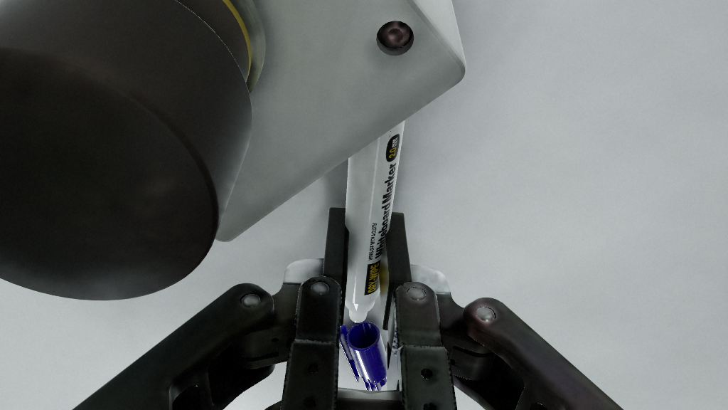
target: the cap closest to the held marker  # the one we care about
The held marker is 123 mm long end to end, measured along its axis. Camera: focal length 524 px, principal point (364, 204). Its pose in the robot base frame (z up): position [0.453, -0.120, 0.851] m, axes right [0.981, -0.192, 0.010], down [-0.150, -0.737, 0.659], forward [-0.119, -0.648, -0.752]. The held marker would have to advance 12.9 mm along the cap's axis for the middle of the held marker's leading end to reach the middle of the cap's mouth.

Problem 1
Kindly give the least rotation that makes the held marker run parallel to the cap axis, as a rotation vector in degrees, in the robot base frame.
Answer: [-7, 0, 14]
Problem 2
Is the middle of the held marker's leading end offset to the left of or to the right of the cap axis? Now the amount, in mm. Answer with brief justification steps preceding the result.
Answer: Leading end at (357, 324), cap at (363, 335)
Gap along the axis ≈ 12.9 mm
Pushed straight in, it lands at (362, 341)
Its miss has a component of 2.1 px to the left
Scale that way ≈ 2.24 px/mm
Offset = 2.1 / 2.24 = 0.9 mm
So: 0.9 mm left
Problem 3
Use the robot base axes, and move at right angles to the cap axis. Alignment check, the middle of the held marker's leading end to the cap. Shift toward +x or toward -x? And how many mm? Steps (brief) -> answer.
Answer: Move to the right ≈ 0.9 mm, along [0.97, 0.00, -0.26]
Move away from the viewer ≈ 2.9 mm, along [-0.26, 0.00, -0.97]
x: 0.9 × 0.97 + 2.9 × -0.26 = 0.1 mm
So: 0.1 mm +x
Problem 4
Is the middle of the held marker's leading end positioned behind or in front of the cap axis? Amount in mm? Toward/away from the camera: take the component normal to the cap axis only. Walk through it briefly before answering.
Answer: Leading end at (357, 324), cap at (363, 335)
Gap along the axis ≈ 12.9 mm
Pushed straight in, it lands at (362, 341)
Its miss has a component of 5.3 px toward the viewer
Scale that way ≈ 1.86 px/mm
Offset = 5.3 / 1.86 = 2.8 mm
So: 2.8 mm in front
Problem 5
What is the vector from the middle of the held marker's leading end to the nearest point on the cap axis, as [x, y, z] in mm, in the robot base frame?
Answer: [0.2, 0.0, -3.0]
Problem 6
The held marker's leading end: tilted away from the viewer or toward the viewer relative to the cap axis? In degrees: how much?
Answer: 11° away
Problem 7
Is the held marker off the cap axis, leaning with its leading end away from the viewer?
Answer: Yes
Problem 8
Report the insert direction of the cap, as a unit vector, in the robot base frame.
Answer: [0.00, -1.00, 0.01]
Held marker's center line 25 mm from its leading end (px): (360, 292)
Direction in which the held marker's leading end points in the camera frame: [-0.06, 0.67, 0.74]
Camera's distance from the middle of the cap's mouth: 24.3 cm
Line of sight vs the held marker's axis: 29°
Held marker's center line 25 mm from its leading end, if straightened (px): (344, 286)
